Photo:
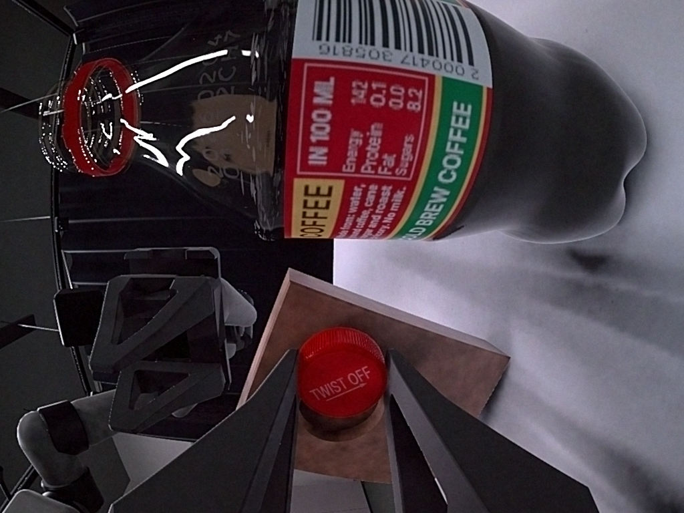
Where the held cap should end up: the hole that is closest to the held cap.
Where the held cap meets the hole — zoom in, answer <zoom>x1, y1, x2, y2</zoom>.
<zoom>180, 143, 550, 513</zoom>
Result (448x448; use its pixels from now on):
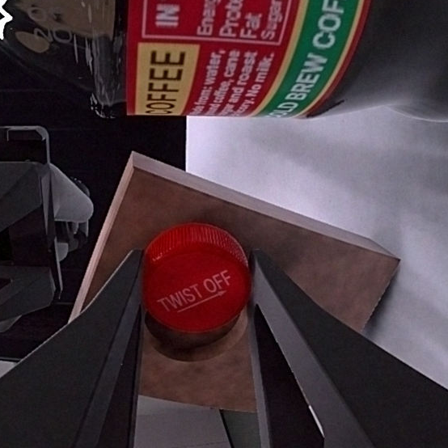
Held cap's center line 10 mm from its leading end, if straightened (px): (200, 286)
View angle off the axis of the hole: 37.3°
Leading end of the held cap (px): (194, 269)

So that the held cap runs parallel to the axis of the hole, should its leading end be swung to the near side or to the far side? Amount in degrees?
Far side, 1.7°

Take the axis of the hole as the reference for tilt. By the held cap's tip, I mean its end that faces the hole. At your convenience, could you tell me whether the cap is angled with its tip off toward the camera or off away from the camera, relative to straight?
Toward

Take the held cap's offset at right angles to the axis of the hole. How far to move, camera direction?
22.9 mm away from the camera.

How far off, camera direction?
22.9 mm too close to the camera.
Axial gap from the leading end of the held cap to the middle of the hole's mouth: 4.7 mm
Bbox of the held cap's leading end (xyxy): [142, 222, 245, 309]
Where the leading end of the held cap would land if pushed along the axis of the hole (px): (191, 261)
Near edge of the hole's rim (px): (183, 281)
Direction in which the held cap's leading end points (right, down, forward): [-0.04, -0.21, 0.98]

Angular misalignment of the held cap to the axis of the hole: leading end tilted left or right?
Right

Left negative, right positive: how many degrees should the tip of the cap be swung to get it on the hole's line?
-8.0°
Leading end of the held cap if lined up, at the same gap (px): (199, 331)
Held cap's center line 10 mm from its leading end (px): (195, 288)
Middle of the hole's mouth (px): (197, 323)
